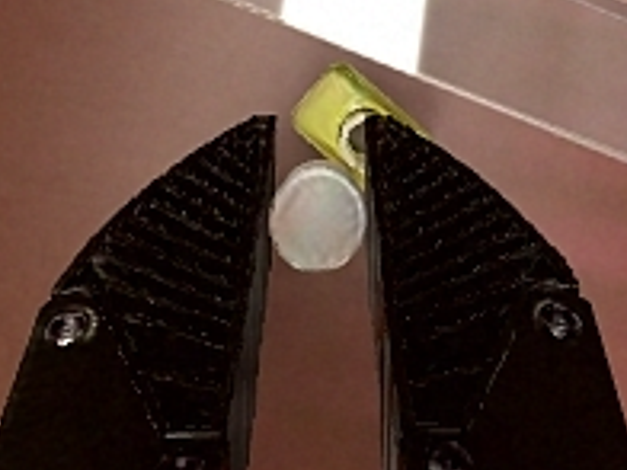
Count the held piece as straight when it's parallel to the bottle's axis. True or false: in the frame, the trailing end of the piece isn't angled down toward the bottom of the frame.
True
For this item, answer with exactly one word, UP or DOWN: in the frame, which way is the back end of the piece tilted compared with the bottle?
UP
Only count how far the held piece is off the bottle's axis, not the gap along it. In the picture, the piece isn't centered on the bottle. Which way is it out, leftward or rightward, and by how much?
Leftward, 9 mm
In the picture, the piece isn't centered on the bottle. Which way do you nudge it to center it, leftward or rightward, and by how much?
Rightward, 9 mm
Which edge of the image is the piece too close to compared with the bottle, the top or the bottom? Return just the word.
bottom
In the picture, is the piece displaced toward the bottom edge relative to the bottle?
Yes
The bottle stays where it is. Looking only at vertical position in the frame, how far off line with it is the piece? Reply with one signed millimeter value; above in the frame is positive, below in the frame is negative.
-10 mm
